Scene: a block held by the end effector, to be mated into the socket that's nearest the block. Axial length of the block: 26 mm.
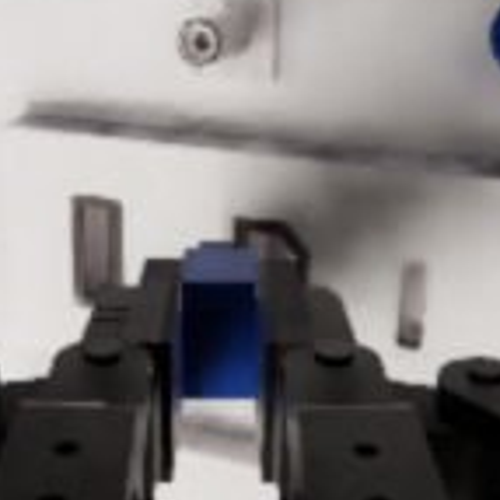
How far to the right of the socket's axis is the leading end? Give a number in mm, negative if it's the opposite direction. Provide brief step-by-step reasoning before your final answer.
Leading end at (220, 283), socket at (269, 281)
Gap along the axis ≈ 5.2 mm
Pushed straight in, it lands at (231, 274)
Its miss has a component of 38.6 px to the left
Scale that way ≈ 5.0 px/mm
Offset = 38.6 / 5.0 = 7.7 mm
Final answer: -7.7
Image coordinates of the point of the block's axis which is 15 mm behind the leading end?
(219, 314)
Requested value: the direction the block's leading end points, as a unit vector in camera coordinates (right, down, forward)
[0.03, -0.18, 0.98]
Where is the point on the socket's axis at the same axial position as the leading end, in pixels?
(259, 291)
